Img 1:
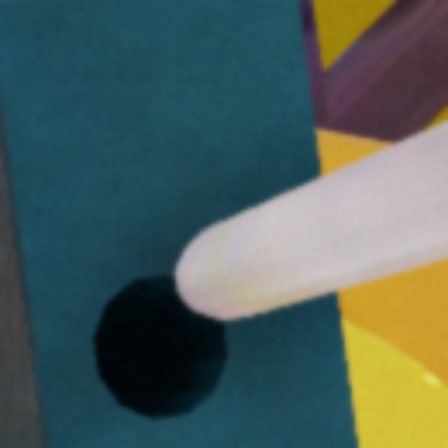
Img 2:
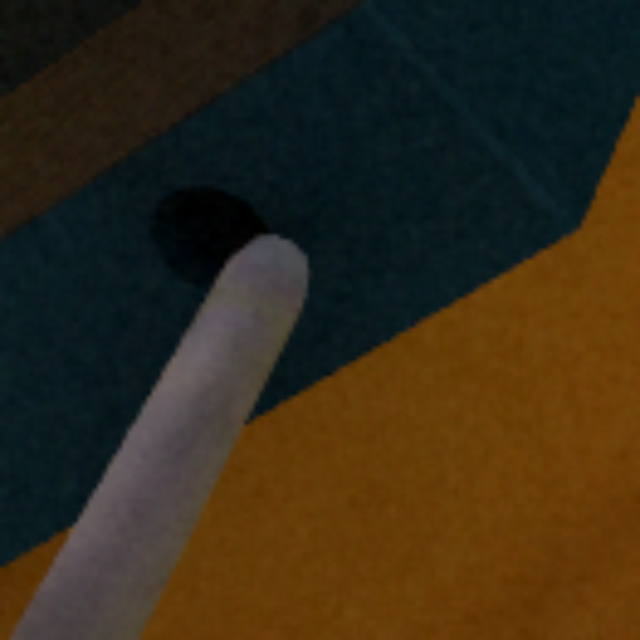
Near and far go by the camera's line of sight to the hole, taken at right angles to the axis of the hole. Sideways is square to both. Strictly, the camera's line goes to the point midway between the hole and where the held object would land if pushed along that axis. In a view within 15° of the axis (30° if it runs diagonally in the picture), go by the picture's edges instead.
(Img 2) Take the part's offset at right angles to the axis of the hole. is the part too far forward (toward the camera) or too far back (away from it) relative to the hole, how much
too far forward, 1.8 mm
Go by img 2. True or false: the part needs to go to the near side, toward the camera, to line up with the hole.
False
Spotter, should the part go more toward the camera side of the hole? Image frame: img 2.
No
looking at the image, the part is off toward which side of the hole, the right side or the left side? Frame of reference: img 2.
the right side
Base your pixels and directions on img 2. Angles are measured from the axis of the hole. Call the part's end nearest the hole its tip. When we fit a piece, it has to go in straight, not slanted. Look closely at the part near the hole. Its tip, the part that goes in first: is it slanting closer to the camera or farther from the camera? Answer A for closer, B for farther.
B
